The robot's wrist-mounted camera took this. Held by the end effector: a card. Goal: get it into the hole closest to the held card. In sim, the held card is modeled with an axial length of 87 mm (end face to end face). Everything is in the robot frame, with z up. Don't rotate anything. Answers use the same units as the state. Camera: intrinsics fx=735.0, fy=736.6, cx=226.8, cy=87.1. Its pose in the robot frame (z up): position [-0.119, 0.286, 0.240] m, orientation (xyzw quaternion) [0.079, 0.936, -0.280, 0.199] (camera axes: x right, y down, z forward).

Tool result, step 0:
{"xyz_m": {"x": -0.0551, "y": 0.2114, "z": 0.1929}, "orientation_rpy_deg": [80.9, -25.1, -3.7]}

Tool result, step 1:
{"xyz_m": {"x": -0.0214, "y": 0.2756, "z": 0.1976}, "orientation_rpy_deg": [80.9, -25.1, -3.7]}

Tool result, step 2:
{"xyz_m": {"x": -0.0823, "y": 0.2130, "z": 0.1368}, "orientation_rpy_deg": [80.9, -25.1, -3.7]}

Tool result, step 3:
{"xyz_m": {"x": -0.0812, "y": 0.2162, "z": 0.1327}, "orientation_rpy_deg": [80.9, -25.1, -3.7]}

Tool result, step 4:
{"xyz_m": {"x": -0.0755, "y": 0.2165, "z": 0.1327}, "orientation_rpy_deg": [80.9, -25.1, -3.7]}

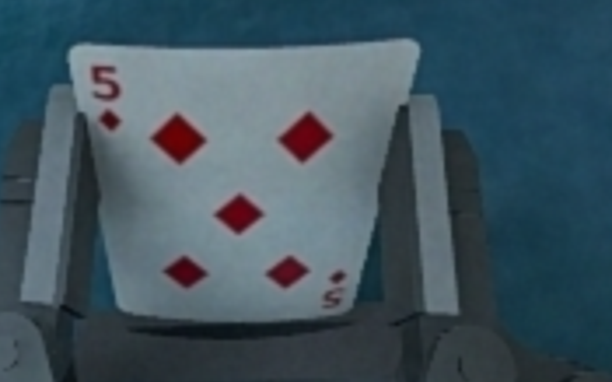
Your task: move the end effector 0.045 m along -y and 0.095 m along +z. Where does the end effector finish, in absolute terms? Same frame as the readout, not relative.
{"x": -0.0755, "y": 0.1715, "z": 0.2277}

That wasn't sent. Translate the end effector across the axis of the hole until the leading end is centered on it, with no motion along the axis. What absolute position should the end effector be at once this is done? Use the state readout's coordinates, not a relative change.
{"x": -0.0770, "y": 0.2188, "z": 0.1325}
